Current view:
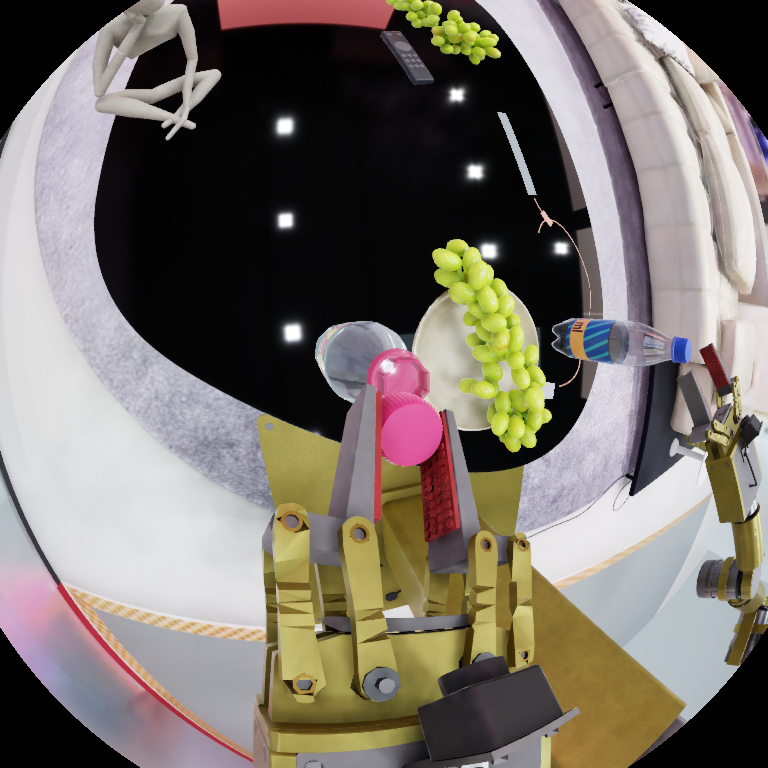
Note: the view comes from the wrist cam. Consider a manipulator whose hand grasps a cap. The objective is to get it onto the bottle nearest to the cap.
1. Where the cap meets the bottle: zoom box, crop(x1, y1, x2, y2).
crop(260, 320, 470, 530)
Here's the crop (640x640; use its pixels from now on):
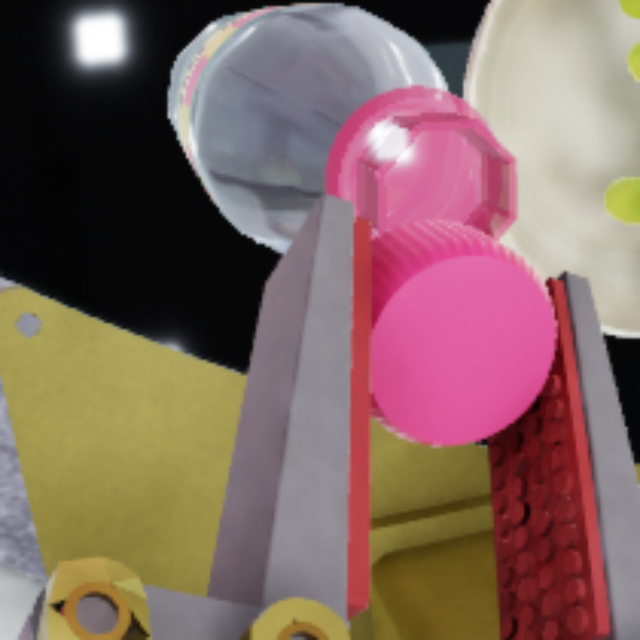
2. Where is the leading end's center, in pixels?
[426, 318]
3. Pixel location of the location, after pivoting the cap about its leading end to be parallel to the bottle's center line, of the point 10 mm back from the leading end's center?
[449, 338]
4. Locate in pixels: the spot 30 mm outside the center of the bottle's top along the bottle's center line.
[529, 236]
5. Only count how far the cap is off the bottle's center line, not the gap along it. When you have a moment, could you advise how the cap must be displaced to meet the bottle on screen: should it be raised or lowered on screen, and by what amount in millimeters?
Raised, 16.7 mm
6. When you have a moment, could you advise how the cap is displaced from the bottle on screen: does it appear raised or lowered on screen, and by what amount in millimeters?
Lowered, 16.7 mm
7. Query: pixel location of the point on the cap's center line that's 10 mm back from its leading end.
[449, 339]
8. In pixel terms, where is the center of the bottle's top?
[449, 195]
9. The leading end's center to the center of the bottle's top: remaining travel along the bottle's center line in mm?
9.0 mm
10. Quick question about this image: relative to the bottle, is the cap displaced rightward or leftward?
It's displaced leftward.
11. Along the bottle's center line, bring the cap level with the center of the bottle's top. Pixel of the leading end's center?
[408, 301]
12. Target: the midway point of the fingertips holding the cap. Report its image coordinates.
[428, 298]
